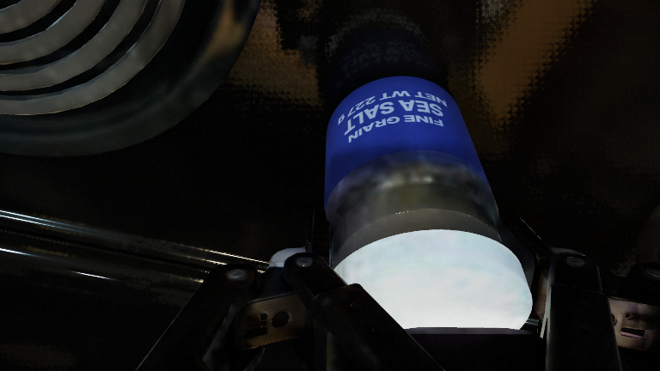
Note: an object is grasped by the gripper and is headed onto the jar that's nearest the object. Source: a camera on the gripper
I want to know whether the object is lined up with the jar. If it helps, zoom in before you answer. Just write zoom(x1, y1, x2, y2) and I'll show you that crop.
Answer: zoom(280, 91, 560, 371)
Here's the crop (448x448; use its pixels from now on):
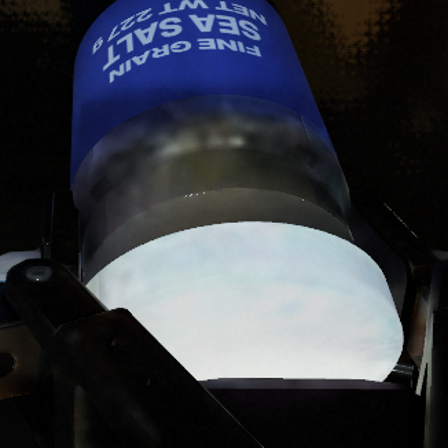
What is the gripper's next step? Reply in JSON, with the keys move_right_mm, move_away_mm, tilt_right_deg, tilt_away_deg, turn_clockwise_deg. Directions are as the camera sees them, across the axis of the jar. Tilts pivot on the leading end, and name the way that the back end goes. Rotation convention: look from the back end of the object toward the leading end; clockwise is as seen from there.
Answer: {"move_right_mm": -0.1, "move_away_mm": -4.7, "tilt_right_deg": 1, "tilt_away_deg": -3, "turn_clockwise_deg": 0}
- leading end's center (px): (225, 319)
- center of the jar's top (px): (218, 287)
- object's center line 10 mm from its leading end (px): (233, 363)
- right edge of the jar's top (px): (360, 265)
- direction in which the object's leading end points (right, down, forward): [-0.01, -0.70, 0.72]
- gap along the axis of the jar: 0.51 cm
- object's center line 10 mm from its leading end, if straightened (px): (233, 361)
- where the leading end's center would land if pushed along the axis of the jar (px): (221, 300)
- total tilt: 3°
